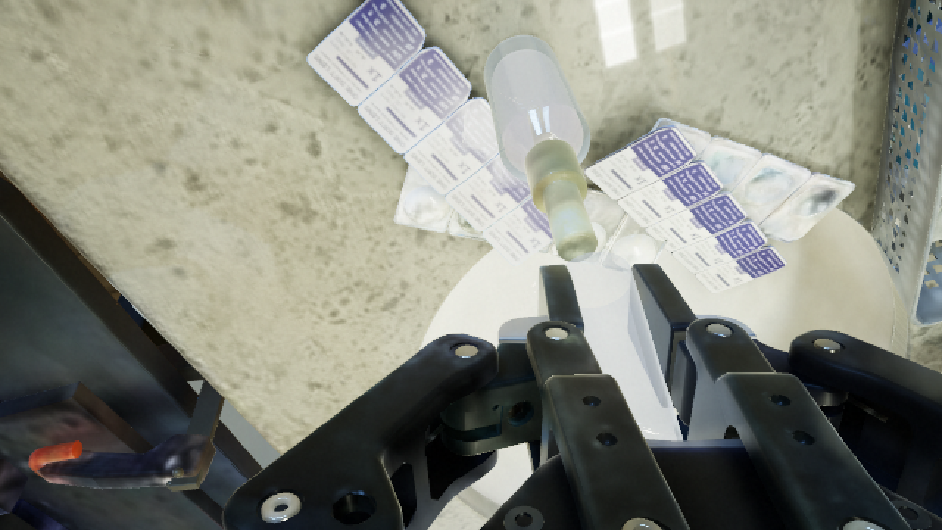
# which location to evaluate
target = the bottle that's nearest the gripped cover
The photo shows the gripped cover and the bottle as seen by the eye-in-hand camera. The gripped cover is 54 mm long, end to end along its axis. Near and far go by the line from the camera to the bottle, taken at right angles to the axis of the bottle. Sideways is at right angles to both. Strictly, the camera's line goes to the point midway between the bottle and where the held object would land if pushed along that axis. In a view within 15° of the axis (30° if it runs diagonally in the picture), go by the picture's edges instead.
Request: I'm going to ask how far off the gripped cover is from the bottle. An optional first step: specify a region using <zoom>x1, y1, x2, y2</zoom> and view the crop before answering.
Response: <zoom>520, 210, 730, 420</zoom>
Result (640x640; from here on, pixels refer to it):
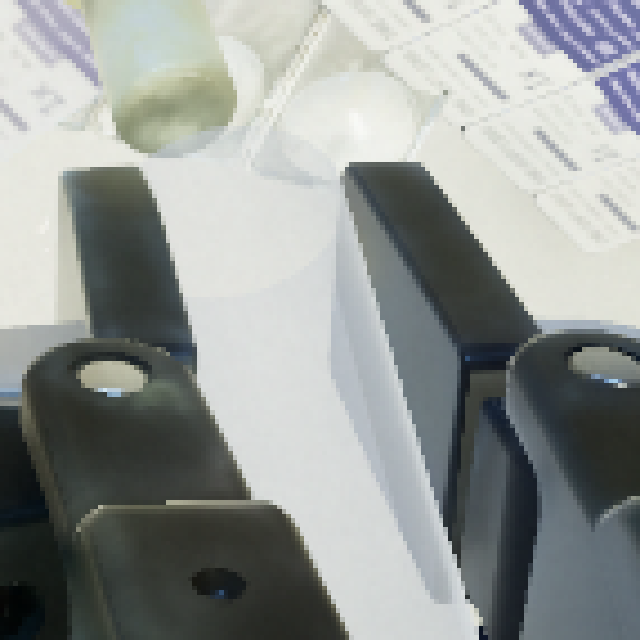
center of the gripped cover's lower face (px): [226, 215]
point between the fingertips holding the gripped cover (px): [233, 267]
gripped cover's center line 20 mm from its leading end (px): [265, 378]
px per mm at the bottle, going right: 10.6
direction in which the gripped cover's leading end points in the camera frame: [-0.01, -0.65, 0.76]
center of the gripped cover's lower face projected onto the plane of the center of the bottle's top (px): [197, 125]
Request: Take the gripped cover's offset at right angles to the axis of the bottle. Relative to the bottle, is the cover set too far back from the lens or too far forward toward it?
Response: Too far back from the lens, 2 mm.
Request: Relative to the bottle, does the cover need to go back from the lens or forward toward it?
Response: Forward toward the lens, 2 mm.
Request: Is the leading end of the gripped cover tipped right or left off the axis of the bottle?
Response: right
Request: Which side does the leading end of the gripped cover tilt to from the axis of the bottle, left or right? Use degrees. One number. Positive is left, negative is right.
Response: -3
